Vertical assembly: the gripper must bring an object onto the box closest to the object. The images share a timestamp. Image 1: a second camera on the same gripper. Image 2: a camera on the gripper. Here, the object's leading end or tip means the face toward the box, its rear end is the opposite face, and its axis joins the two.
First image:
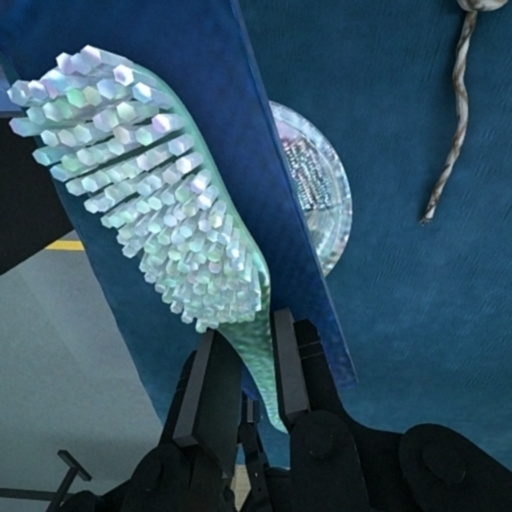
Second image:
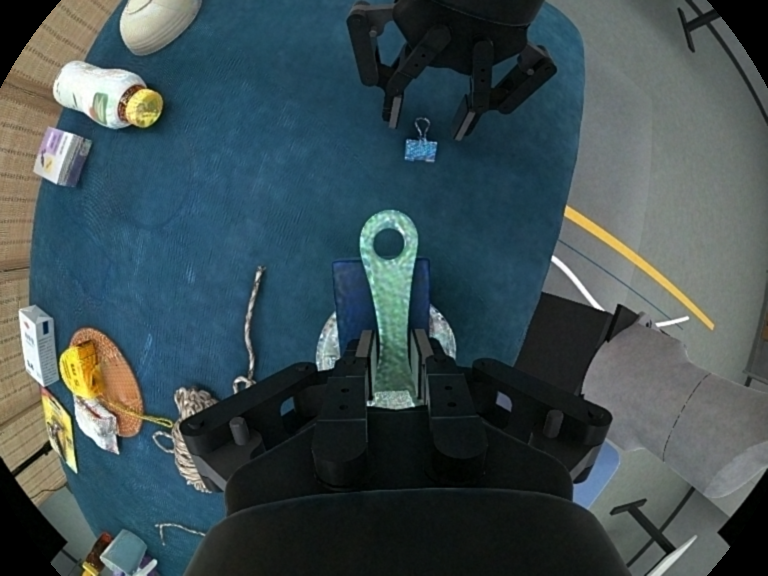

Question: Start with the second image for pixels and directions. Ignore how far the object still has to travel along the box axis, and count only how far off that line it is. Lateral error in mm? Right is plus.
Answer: 6.9 mm
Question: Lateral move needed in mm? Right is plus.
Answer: -6.9 mm
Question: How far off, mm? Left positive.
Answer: -6.9 mm
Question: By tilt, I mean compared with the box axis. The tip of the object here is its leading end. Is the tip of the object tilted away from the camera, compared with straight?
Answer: Yes
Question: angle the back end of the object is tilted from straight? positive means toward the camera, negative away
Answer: +2°
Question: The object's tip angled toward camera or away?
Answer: away
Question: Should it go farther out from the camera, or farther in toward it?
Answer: Farther out from the camera, 20.5 mm.
